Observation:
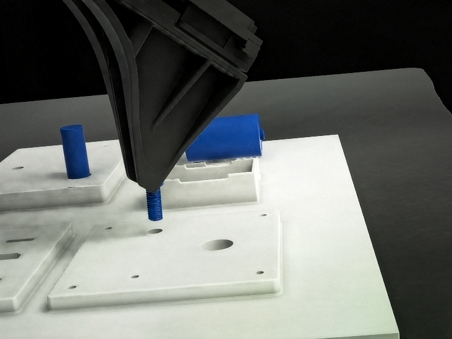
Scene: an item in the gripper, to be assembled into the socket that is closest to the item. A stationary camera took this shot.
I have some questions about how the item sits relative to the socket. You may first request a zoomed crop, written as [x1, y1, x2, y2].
[110, 180, 210, 280]
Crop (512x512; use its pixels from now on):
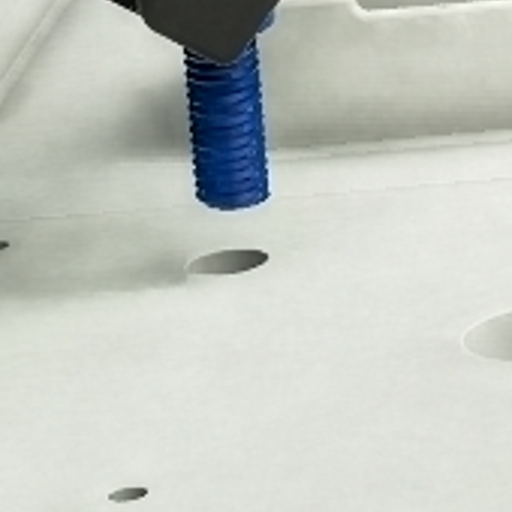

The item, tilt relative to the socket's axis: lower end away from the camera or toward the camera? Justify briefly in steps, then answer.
If it were straight, the item would be seen about 73° from end-on
It's seen about 67° from end-on
Its back end leans 73 - 67 = 6° toward the camera, so its lower end points away from the camera
Final answer: away

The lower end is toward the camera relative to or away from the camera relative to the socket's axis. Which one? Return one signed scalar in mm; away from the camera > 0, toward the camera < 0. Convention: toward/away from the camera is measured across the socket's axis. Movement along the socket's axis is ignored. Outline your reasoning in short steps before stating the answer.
Lower end at [232, 196], socket at [227, 261]
Gap along the axis ≈ 8.8 mm
Pushed straight in, it lands at [243, 273]
Its miss has a component of 13.9 px toward the camera
Scale that way ≈ 2.74 px/mm
Offset = 13.9 / 2.74 = 5.1 mm
Final answer: -5.1

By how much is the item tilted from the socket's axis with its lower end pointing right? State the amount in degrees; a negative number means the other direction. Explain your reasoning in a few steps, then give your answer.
Lower end at [232, 196]
10 mm back along its center line: [225, 111]
If it were straight, that would be at [221, 108]
The difference has a component of 4.0 px right
At about 9.29 px/mm, that's 4.0 / 9.29 = 0.4 mm
Its back end leans asin(0.4 / 10) = 2° that way, so its lower end points left
Final answer: -2

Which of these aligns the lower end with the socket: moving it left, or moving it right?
left

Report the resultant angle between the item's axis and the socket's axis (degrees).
7
